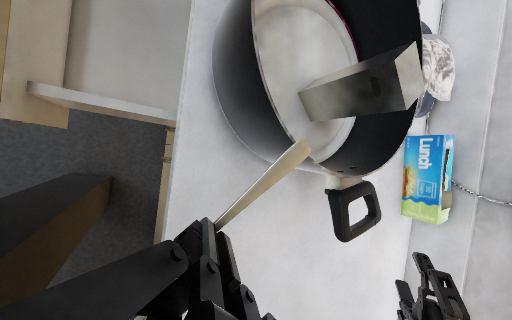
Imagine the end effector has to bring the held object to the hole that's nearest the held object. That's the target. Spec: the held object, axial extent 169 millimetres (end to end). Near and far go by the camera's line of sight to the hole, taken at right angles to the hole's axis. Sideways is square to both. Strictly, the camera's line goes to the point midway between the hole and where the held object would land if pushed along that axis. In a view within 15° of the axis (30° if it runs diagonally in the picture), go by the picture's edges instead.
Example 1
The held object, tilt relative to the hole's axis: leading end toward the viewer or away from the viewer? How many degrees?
Toward, 13°

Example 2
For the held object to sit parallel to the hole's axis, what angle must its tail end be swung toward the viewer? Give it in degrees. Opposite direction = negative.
+13

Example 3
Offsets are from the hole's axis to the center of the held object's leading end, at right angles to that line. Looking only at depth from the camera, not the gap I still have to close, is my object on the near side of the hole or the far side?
It's on the far side.
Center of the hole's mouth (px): (375, 86)
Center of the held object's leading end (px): (307, 144)
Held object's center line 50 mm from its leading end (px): (254, 193)
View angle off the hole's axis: 33°
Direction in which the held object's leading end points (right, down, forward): [0.74, -0.65, 0.13]
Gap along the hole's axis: 87.7 mm
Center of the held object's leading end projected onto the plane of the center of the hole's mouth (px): (371, 85)
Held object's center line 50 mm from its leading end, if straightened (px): (256, 192)
